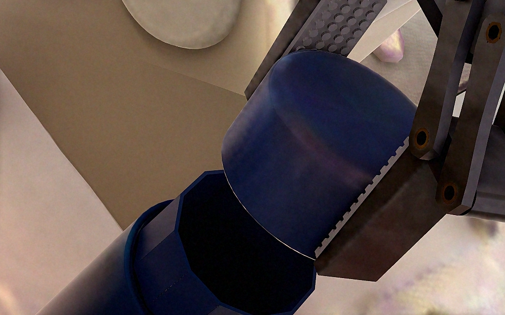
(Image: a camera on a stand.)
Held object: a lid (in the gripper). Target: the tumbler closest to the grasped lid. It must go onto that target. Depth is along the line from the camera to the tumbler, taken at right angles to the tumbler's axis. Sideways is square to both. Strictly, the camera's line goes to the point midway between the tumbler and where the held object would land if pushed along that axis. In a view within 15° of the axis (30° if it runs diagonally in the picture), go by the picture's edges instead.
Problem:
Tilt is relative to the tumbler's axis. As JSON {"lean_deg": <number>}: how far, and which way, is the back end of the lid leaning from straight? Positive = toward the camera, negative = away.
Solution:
{"lean_deg": -11.0}
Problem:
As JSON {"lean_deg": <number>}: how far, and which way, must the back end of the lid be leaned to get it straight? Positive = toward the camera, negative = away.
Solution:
{"lean_deg": 11.0}
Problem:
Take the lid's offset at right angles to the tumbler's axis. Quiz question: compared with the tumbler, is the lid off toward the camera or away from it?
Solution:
Toward it
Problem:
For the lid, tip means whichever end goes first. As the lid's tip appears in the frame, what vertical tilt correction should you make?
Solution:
Tip tilted up
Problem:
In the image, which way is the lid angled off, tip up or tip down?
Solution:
Tip down
